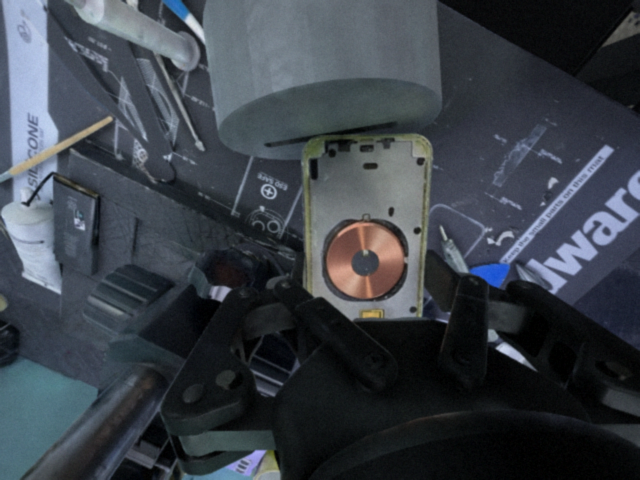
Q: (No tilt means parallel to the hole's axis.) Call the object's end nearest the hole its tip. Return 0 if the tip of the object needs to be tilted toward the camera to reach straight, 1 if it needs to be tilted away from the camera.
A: 1

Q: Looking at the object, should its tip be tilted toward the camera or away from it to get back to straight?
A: away

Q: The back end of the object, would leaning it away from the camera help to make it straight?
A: No

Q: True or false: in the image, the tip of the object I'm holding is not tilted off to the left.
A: True

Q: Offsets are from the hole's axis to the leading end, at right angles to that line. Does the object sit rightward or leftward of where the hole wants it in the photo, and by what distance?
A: Rightward, 22.2 mm
